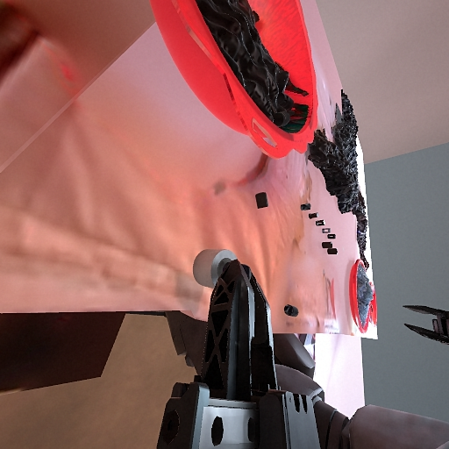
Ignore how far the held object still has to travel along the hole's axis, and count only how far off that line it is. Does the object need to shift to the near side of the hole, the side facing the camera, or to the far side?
far
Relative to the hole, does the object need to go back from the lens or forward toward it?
Back from the lens, 2.2 mm.
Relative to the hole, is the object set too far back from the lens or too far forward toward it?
Too far forward toward the lens, 2.2 mm.
